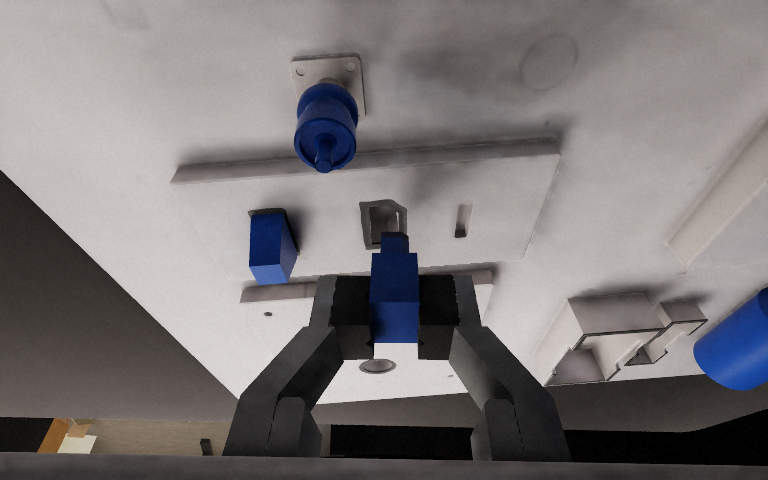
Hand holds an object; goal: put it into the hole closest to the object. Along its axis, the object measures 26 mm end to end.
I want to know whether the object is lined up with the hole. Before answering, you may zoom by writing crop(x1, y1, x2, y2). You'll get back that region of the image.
crop(280, 170, 470, 360)
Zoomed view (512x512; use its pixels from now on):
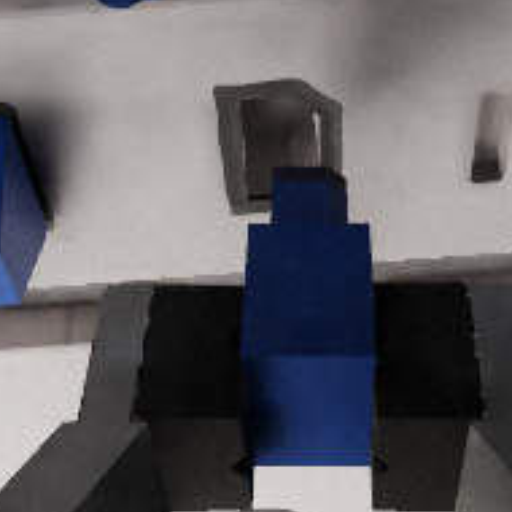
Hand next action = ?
Swing the object's tail end 4.8° right, pivoting on its leading end. Shift the object 3 mm left and 3 mm away from the camera. Then slide it straight in.
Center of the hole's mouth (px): (281, 151)
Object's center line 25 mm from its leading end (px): (310, 407)
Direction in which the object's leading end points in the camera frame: [0.03, -0.73, 0.68]
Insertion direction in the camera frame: [-0.06, -0.74, 0.67]
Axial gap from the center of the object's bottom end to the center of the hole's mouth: 13 mm
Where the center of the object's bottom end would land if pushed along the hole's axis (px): (302, 133)
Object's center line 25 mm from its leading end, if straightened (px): (331, 409)
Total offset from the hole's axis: 4 mm
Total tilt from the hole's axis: 5.0°
